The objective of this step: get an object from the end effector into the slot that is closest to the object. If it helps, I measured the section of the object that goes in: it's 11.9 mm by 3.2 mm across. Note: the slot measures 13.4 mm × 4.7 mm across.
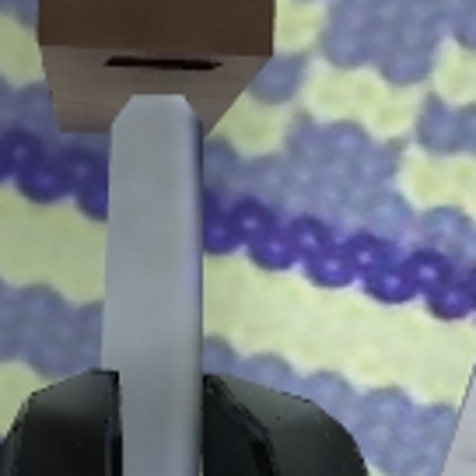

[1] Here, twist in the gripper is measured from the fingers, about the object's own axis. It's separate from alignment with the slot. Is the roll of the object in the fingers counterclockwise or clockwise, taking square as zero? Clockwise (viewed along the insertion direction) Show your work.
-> Across its leading end, its midline runs from (125, 98) to (191, 97)
Square in the fingers, that would run from (124, 95) to (191, 99)
So it's rolled about 11° counterclockwise
Answer: Counterclockwise
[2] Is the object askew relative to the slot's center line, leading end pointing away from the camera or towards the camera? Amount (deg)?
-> Away, 7°
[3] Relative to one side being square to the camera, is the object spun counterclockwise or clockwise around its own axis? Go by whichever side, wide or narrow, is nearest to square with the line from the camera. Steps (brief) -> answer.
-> Across its leading end, its midline runs from (125, 98) to (191, 97)
Square to the camera, that would run from (124, 96) to (191, 98)
So it's rolled about 7° counterclockwise
Answer: Counterclockwise
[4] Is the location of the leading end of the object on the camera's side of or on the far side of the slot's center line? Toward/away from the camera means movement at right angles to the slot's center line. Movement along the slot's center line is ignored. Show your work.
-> Leading end at (158, 97), slot at (162, 63)
Gap along the axis ≈ 3.1 mm
Pushed straight in, it lands at (159, 70)
Its miss has a component of 6.9 px away from the camera
Scale that way ≈ 2.04 px/mm
Offset = 6.9 / 2.04 = 3.4 mm
Answer: Far side
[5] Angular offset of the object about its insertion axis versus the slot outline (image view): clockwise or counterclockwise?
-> counterclockwise
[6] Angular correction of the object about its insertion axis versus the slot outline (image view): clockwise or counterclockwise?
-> clockwise
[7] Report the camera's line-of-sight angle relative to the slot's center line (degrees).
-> 77°
